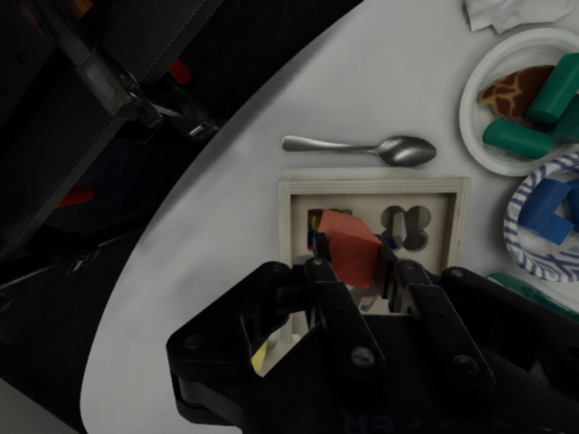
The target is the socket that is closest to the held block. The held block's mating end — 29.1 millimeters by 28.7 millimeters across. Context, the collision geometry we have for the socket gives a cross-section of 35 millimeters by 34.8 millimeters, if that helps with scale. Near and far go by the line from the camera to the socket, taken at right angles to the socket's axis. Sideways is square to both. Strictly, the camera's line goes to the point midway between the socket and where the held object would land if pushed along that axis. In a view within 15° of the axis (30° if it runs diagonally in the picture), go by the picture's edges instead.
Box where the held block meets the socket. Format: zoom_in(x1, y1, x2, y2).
zoom_in(270, 150, 390, 270)
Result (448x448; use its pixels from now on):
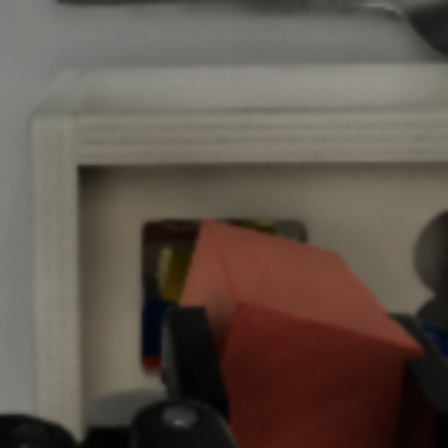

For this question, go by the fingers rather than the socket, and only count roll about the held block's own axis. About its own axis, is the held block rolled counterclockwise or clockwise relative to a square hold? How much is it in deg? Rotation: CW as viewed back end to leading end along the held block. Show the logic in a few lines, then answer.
Across its leading end, its midline runs from (184, 283) to (318, 316)
Square in the fingers, that would run from (182, 298) to (321, 301)
So it's rolled about 13° clockwise
=> 13° clockwise

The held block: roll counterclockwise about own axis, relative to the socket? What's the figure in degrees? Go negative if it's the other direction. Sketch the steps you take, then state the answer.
Across its leading end, its midline runs from (184, 283) to (318, 316)
Matched to the socket, that would run from (181, 299) to (321, 299)
So it's rolled about 14° clockwise
=> -14

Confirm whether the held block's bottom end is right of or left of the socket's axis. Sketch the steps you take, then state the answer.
Leading end at (251, 299), socket at (221, 299)
Gap along the axis ≈ 8.7 mm
Pushed straight in, it lands at (245, 288)
Its miss has a component of 26.9 px right
Scale that way ≈ 4.67 px/mm
Offset = 26.9 / 4.67 = 5.8 mm
=> Right

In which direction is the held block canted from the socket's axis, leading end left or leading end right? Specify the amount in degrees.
1° right
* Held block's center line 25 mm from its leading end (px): (269, 338)
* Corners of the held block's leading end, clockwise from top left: (203, 216), (339, 250), (298, 380), (166, 347)
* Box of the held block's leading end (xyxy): [166, 216, 339, 380]
